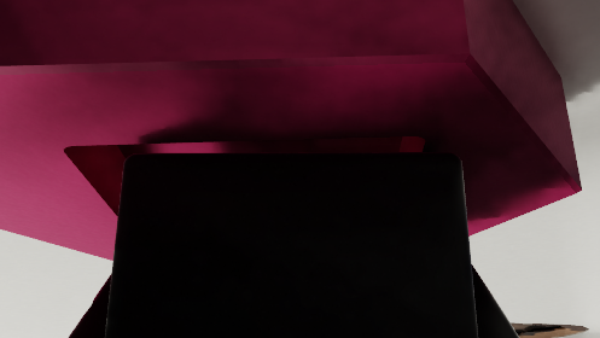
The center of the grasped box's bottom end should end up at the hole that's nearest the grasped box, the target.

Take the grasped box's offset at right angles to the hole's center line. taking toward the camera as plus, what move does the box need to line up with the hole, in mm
-5.2 mm

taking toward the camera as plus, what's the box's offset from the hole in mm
+5.2 mm

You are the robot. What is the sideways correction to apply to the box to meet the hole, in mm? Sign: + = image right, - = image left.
-6.5 mm
